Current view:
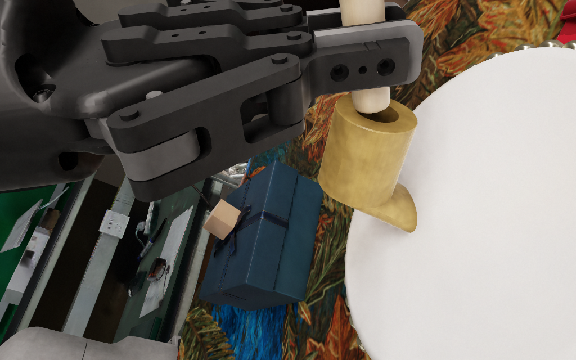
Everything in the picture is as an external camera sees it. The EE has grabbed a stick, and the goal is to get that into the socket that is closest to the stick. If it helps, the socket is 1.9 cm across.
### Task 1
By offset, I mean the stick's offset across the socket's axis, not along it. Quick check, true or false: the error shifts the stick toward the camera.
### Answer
True
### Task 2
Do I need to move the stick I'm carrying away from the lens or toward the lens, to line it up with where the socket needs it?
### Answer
I need to move it away from the lens.
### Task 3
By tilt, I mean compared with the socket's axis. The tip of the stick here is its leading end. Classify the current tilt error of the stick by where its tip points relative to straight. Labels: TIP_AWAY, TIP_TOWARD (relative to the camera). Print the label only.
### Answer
TIP_AWAY
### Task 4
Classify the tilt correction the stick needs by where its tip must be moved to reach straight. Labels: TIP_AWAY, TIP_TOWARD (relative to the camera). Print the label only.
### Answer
TIP_TOWARD
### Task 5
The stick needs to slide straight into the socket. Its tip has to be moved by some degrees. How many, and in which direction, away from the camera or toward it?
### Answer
8 degrees, toward the camera.
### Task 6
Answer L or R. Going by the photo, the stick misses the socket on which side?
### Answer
L
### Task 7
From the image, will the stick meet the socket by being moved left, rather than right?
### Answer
No
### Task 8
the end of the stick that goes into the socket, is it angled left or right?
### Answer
right
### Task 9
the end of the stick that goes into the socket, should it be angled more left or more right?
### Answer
left
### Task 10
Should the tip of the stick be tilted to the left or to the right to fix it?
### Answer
The tip should be tilted to the left.
